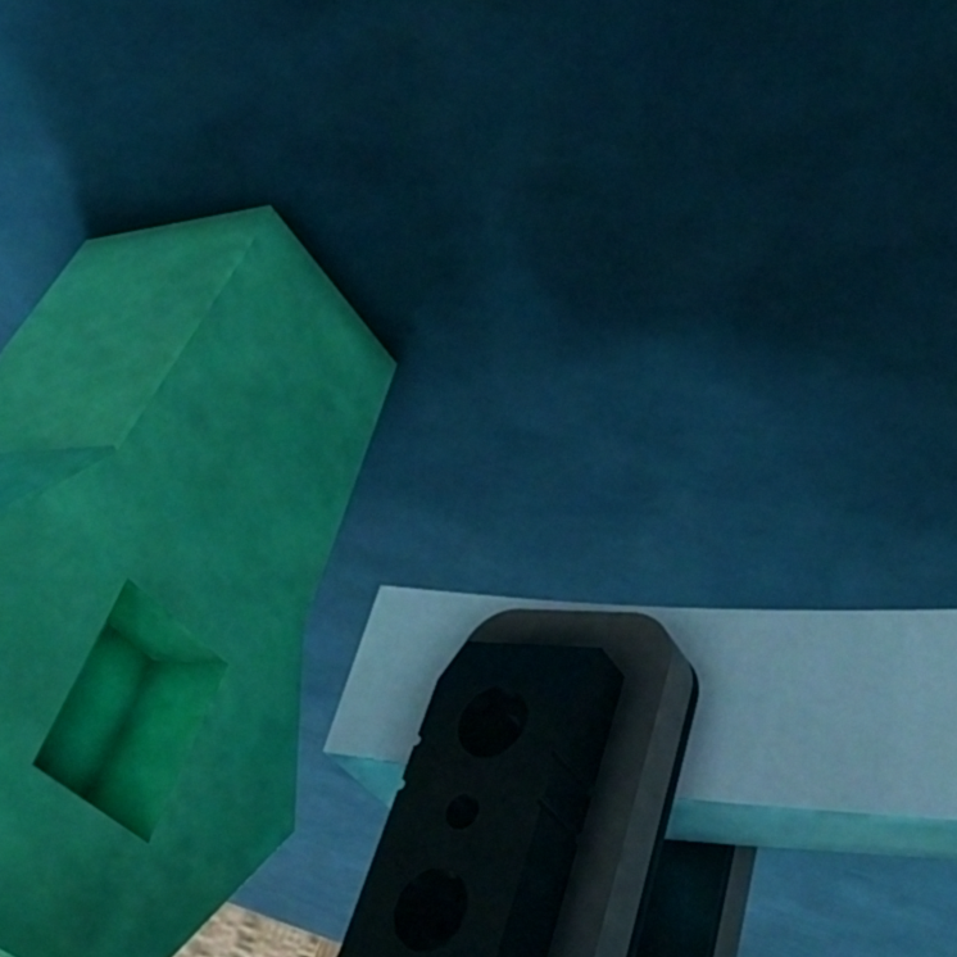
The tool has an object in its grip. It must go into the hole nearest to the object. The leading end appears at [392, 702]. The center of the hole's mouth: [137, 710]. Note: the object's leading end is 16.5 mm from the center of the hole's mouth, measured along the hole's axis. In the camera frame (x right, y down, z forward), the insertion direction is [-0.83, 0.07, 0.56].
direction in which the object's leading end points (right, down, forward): [-0.85, 0.10, 0.52]

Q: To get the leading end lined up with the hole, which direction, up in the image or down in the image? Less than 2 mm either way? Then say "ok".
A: down

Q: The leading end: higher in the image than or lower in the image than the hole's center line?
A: higher

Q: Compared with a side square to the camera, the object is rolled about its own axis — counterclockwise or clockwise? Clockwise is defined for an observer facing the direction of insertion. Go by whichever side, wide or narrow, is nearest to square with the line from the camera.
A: clockwise
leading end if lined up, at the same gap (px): [259, 721]

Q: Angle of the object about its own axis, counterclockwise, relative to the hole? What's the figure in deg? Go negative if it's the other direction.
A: 0

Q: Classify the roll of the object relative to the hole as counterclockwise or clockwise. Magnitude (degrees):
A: 0°

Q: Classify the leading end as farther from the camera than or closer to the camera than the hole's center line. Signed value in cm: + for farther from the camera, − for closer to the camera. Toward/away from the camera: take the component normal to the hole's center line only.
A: 2.05

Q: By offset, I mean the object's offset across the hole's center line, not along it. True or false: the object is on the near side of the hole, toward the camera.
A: False
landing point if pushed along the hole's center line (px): [275, 694]
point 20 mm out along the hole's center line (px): [287, 723]

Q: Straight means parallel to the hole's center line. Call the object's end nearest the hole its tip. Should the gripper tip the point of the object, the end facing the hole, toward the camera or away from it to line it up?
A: Away from it
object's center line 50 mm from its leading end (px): [859, 718]

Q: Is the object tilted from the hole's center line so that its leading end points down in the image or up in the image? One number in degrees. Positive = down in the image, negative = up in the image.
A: 2

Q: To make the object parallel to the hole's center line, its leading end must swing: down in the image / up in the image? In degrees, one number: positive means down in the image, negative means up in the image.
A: -2
